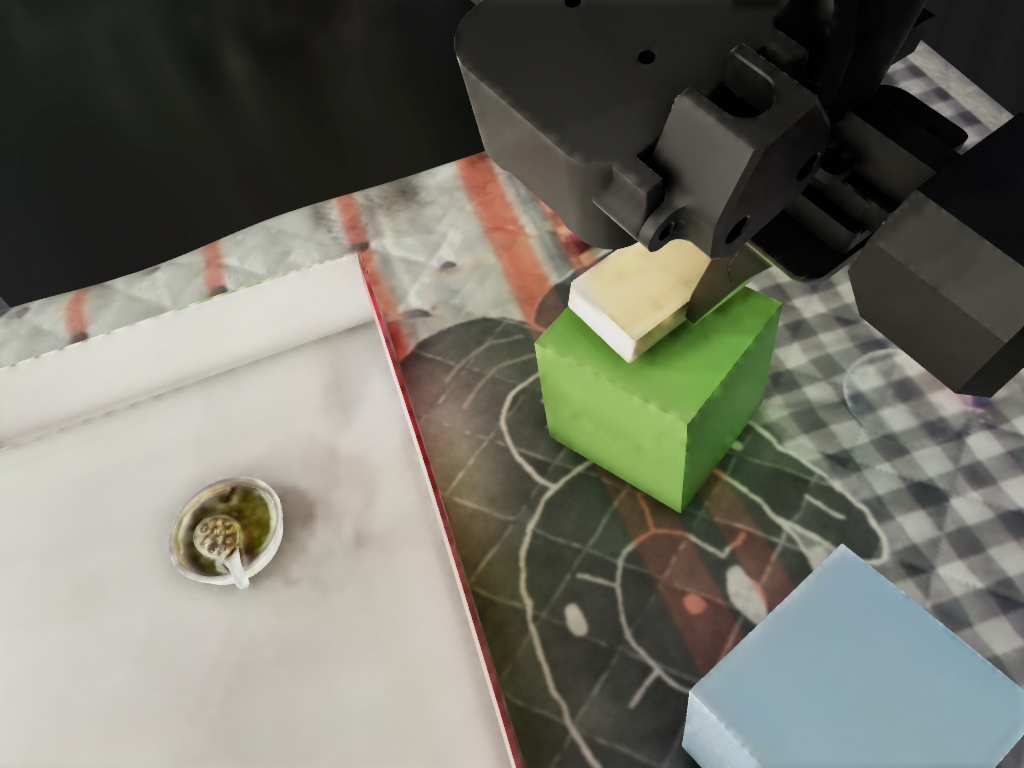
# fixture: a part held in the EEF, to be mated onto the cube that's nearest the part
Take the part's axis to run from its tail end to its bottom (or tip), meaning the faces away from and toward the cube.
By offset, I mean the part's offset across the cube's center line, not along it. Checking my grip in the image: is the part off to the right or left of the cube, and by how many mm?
Right, 1.2 mm
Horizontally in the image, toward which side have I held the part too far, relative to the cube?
The right.
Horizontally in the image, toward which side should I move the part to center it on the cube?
The left.
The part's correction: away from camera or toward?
Toward the camera.
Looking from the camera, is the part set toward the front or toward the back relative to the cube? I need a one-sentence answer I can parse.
It is set toward the back.
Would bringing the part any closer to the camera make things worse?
No
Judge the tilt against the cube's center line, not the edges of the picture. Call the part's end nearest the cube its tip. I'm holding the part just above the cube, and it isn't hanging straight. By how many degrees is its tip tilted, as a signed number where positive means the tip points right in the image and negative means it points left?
-9.5°
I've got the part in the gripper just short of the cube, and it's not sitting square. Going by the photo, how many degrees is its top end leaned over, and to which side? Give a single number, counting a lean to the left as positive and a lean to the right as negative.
-9.5°
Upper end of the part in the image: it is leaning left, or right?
right
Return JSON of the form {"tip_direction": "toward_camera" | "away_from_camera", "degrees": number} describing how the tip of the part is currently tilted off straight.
{"tip_direction": "away_from_camera", "degrees": 6.1}
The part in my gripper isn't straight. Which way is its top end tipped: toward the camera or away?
Toward the camera.
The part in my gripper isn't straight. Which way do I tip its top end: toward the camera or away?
Away from the camera.
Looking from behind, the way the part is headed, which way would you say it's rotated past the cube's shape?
Clockwise.
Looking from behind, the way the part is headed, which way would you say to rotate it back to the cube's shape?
Counterclockwise.
